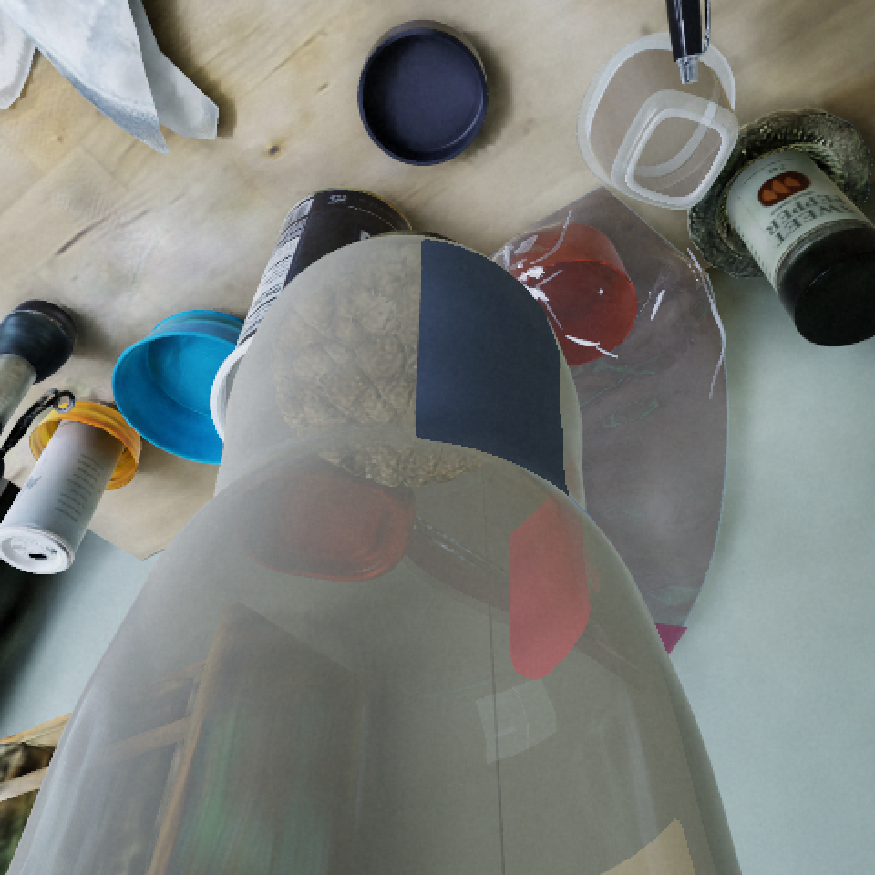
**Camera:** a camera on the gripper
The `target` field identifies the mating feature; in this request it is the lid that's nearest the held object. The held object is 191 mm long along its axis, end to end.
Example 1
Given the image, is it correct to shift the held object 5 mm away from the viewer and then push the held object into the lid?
No. That move goes the wrong way. Swing the held object's back end 9° away from the viewer, pivoting on its leading end. Move the held object 5 mm toward the viewer. Then guide it straight in.
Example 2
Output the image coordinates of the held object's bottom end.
[410, 319]
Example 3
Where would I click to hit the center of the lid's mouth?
[422, 101]
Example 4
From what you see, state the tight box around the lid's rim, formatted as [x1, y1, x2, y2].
[361, 34, 482, 161]
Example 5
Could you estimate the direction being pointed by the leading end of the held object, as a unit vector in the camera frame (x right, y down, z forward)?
[0.00, -0.57, 0.82]
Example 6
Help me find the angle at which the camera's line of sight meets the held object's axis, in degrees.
25°
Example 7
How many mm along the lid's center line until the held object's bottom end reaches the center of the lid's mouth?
Unclear from this far: about 157 to 196 mm. A closer look would settle it.
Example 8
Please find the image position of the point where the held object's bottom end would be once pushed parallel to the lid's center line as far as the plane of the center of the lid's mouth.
[423, 111]
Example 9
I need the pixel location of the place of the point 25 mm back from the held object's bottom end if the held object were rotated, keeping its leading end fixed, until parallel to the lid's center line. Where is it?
[407, 369]
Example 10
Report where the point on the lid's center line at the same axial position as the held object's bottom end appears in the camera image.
[408, 306]
